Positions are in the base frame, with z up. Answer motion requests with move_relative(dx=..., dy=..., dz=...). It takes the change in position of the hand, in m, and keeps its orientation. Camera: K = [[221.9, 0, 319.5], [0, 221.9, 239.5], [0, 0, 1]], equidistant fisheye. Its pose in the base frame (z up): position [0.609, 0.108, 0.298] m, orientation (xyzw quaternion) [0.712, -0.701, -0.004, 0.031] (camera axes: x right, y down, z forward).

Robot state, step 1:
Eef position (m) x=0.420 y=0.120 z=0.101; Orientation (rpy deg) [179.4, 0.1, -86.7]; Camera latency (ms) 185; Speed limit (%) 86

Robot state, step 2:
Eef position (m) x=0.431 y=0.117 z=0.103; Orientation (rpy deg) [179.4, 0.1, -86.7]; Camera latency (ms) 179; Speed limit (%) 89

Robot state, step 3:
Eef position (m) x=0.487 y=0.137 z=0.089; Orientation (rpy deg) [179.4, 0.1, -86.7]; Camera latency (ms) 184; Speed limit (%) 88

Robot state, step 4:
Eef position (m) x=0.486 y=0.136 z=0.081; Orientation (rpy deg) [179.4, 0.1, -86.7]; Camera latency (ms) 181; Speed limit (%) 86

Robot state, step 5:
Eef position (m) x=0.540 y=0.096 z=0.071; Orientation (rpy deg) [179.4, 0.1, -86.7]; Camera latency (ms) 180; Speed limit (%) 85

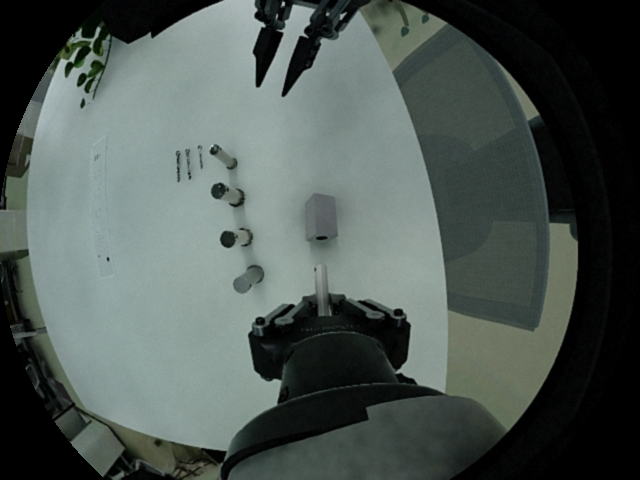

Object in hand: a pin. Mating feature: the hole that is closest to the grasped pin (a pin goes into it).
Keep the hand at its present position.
move_relative(dx=0.000, dy=0.000, dz=0.000)
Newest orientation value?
[179.4, 0.1, -86.7]
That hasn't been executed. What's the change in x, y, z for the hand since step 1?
x=0.120 y=-0.024 z=-0.030
